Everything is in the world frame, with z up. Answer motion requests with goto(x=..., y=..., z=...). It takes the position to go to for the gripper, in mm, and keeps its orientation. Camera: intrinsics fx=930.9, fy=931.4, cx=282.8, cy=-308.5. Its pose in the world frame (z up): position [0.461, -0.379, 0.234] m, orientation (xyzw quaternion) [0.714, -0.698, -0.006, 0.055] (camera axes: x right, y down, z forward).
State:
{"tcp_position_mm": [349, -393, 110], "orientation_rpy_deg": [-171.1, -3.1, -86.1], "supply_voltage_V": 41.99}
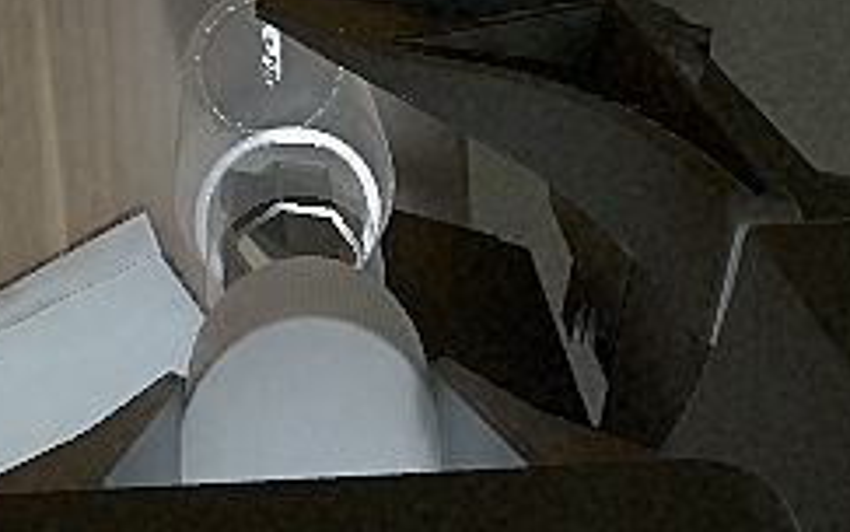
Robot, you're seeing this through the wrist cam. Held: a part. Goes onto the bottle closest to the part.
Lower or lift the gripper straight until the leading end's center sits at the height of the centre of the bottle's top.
goto(x=349, y=-393, z=85)
